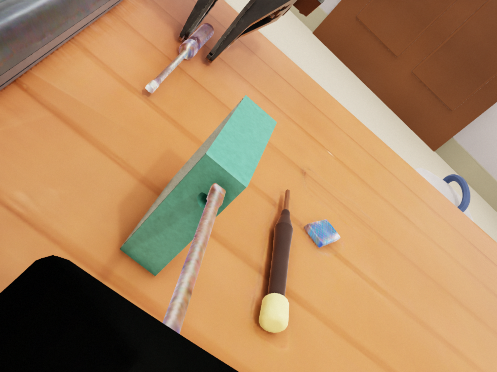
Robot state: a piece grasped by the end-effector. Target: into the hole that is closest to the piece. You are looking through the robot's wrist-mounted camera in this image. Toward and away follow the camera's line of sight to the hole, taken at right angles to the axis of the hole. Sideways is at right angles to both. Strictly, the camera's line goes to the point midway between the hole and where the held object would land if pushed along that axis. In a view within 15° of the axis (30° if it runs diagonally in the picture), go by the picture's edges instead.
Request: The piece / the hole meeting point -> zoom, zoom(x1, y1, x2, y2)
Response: zoom(160, 130, 290, 260)
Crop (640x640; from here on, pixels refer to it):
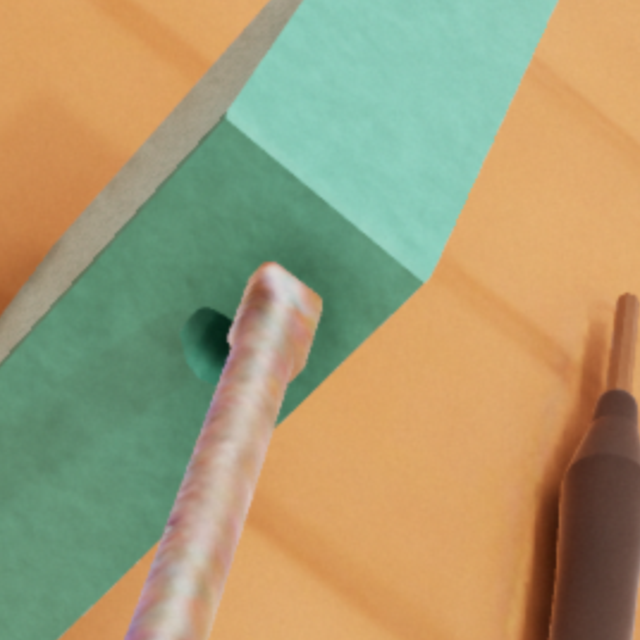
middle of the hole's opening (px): (222, 353)
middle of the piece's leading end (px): (287, 289)
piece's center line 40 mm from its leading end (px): (179, 608)
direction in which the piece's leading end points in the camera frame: [0.09, -0.42, 0.90]
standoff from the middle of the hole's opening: 3.7 mm
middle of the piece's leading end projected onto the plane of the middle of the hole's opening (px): (301, 263)
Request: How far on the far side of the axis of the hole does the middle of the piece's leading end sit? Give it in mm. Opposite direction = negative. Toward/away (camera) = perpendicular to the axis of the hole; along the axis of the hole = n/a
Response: -10.2
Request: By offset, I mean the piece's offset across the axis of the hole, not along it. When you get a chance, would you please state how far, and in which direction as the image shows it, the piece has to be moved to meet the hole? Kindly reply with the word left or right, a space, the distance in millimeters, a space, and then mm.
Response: left 1.7 mm
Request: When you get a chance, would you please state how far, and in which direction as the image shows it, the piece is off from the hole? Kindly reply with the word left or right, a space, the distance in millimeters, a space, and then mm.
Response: right 1.7 mm
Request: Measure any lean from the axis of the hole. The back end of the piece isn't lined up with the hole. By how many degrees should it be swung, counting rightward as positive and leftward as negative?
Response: -5°
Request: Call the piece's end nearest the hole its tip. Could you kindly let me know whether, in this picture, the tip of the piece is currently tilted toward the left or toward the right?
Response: The tip is tilted toward the left.
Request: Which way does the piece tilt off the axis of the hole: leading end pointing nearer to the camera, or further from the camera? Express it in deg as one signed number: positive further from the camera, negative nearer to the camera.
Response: 8
